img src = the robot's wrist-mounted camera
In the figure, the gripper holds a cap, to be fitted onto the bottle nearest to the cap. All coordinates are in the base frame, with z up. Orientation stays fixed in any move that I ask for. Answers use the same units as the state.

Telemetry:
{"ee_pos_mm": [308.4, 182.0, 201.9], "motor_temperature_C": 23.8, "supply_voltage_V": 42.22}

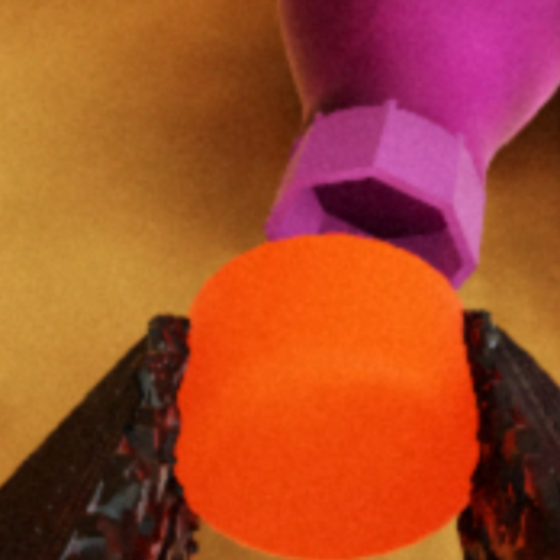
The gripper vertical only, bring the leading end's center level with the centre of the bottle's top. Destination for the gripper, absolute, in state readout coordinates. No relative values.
[308.4, 182.0, 189.0]
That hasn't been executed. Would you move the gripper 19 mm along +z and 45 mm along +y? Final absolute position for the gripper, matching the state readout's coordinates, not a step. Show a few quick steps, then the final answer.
Now at [308.4, 182.0, 201.9]
Move by [0.0, 45.0, 19.0]
x: 308.4 + 0.0 = 308.4
y: 182.0 + 45.0 = 227.0
z: 201.9 + 19.0 = 220.9
So: [308.4, 227.0, 220.9]
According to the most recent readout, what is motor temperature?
23.8 C
